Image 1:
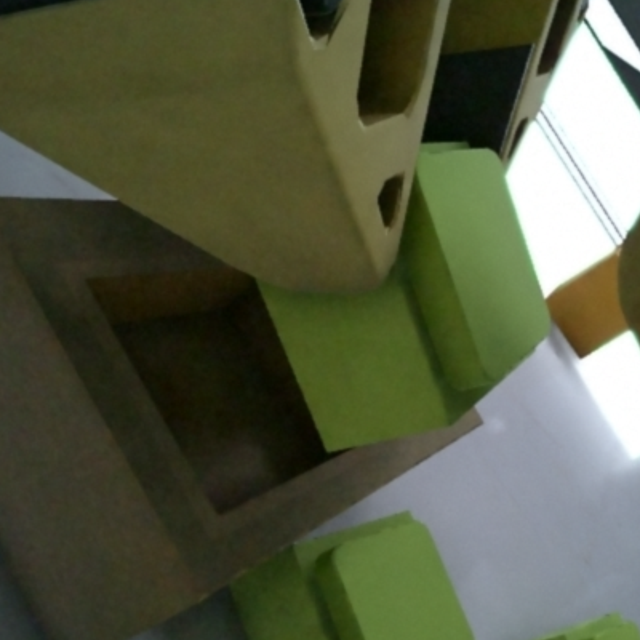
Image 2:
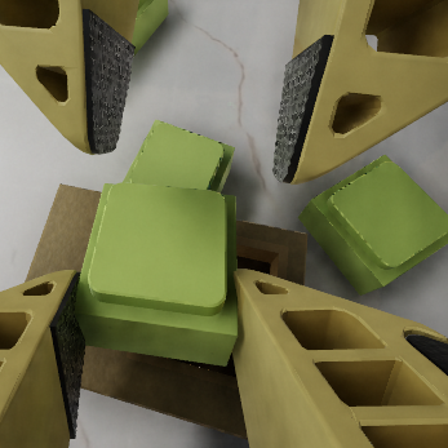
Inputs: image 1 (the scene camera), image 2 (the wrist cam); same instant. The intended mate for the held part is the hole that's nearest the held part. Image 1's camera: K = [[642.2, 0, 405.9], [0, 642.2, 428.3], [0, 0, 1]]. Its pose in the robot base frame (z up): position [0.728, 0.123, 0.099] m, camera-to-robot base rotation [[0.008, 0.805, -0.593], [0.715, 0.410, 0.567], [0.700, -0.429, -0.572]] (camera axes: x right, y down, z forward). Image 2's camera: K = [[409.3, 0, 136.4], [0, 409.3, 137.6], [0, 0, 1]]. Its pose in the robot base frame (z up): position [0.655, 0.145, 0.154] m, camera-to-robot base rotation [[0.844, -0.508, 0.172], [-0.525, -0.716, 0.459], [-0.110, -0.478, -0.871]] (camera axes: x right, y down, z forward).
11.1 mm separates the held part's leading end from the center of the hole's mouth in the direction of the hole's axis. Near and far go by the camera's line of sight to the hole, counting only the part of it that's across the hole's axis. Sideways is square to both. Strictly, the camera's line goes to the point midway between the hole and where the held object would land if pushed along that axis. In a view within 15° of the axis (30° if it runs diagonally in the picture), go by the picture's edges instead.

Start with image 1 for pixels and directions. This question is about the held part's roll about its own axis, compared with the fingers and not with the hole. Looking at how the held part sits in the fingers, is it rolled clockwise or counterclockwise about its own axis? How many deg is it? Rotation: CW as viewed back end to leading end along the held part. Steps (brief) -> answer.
Across its leading end, its midline runs from (305, 200) to (386, 410)
Square in the fingers, that would run from (296, 203) to (393, 404)
So it's rolled about 8° clockwise
=> Clockwise, 8°
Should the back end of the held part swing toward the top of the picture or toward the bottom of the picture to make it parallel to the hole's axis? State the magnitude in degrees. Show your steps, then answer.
Leading end at (347, 309)
20 mm back along its center line: (467, 266)
If it were straight, that would be at (449, 225)
The difference has a component of 42.2 px toward the bottom of the picture
At about 7.98 px/mm, that's 42.2 / 7.98 = 5.3 mm
Its back end leans asin(5.3 / 20) = 15° that way, so its leading end points toward the top of the picture
=> Up, 15°
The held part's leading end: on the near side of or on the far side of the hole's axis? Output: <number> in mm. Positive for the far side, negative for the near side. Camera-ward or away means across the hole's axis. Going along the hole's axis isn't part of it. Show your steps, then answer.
Leading end at (347, 309), hole at (247, 370)
Gap along the axis ≈ 11.1 mm
Pushed straight in, it lands at (301, 348)
Its miss has a component of 54.9 px to the far side
Scale that way ≈ 4.45 px/mm
Offset = 54.9 / 4.45 = 12.3 mm
=> +12.3
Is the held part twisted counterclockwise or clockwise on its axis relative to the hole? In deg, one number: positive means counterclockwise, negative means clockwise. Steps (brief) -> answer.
Across its leading end, its midline runs from (305, 200) to (386, 410)
Matched to the hole, that would run from (313, 200) to (380, 414)
So it's rolled about 7° counterclockwise
=> +7
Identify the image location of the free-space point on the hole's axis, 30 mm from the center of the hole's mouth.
(397, 241)
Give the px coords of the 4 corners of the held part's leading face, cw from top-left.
(226, 212), (365, 192), (432, 378), (326, 453)
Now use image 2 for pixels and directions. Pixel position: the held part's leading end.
(161, 286)
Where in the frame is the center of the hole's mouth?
(210, 299)
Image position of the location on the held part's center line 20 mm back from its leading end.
(161, 245)
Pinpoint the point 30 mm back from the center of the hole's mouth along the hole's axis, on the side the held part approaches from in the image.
(217, 280)
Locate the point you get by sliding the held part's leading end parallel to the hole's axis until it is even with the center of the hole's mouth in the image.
(163, 293)
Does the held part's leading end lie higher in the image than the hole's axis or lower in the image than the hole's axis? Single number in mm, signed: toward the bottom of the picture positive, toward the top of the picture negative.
-1.8
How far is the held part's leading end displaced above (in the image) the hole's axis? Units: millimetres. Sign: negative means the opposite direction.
+1.8
